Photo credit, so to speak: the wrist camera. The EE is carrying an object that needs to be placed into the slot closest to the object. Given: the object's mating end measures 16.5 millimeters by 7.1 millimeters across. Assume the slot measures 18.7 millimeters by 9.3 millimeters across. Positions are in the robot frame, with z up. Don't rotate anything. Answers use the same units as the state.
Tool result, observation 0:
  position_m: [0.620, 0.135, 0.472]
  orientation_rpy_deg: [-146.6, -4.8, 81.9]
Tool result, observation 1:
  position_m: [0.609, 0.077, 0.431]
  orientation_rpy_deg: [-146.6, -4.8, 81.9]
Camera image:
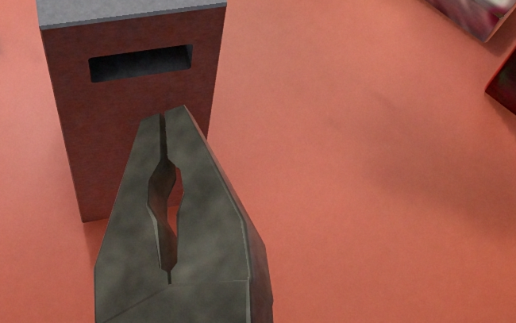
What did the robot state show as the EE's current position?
[0.609, 0.077, 0.431]

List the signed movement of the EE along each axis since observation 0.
[-0.011, -0.058, -0.041]

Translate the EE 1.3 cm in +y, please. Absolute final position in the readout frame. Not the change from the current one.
[0.609, 0.090, 0.431]
